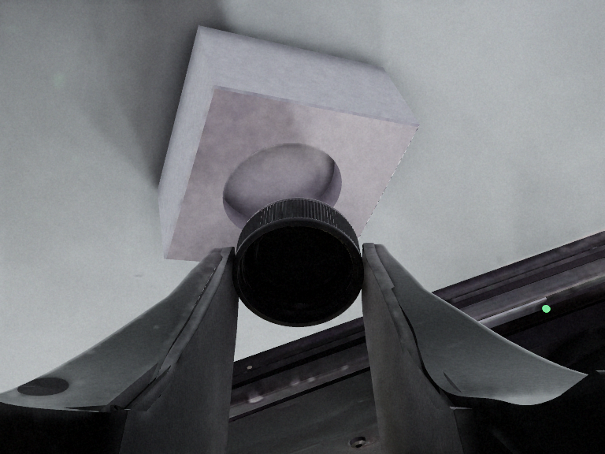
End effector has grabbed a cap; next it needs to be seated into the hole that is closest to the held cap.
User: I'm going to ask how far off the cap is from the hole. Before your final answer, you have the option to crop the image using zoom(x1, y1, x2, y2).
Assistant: zoom(150, 130, 370, 350)
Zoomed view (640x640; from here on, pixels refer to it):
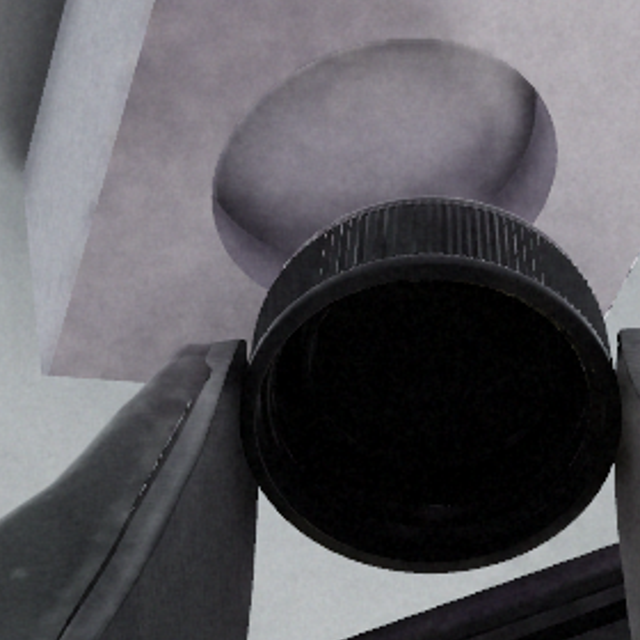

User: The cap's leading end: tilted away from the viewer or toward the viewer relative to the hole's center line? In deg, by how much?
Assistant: away, 15°

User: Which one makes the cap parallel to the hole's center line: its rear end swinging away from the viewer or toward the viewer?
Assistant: away

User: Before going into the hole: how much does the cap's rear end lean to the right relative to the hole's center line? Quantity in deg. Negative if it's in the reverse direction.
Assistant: -10

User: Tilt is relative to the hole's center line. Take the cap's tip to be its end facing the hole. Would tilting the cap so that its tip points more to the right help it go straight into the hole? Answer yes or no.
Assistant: no

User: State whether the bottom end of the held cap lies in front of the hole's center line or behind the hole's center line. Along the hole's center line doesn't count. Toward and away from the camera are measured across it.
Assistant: behind
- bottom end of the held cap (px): (430, 340)
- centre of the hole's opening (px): (387, 184)
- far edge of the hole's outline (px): (424, 301)
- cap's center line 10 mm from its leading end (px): (430, 409)
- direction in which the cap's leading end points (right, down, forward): [-0.01, -0.52, 0.85]
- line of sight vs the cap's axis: 33°
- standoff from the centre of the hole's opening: 18.7 mm
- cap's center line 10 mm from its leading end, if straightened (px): (458, 427)
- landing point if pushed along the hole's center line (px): (385, 197)
